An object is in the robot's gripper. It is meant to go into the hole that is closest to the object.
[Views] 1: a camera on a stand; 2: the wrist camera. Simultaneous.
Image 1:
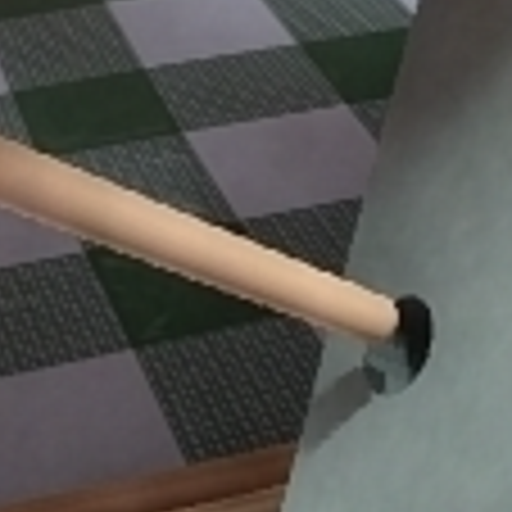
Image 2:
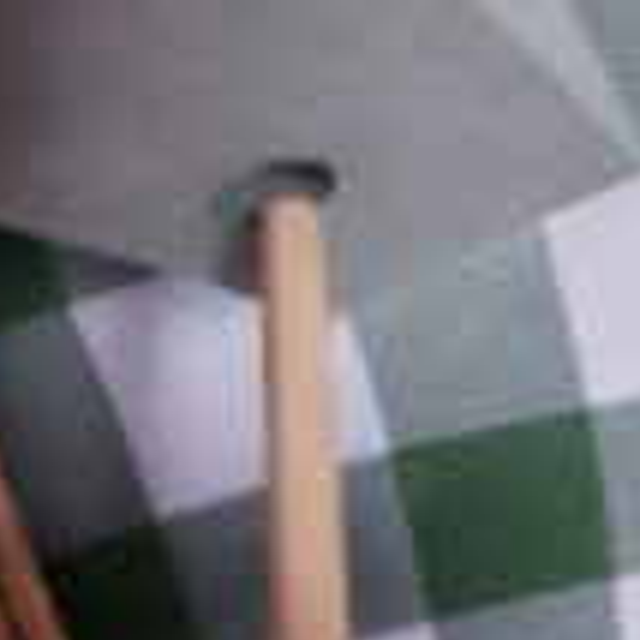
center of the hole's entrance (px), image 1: [398, 345]
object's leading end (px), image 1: [391, 325]
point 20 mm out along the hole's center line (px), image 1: [218, 277]
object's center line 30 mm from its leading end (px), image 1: [80, 203]
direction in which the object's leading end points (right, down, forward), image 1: [0.85, 0.36, 0.38]
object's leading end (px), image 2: [289, 204]
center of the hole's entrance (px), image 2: [272, 195]
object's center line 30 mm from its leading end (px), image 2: [307, 583]
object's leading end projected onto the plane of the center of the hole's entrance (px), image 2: [279, 180]
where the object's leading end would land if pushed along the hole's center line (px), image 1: [412, 333]
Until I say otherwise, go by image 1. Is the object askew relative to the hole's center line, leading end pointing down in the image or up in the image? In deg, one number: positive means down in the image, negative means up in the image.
0
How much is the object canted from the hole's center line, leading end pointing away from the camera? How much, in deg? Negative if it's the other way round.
-15
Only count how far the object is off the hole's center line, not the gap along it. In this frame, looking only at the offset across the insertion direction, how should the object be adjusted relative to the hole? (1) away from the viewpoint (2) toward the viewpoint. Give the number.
1
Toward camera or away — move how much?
1.4 mm away from the camera.
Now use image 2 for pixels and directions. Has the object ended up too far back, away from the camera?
No
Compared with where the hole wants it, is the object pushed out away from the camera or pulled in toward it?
Pulled in
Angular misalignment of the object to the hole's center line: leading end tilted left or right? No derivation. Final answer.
right
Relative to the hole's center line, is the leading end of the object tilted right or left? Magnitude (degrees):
right, 14°
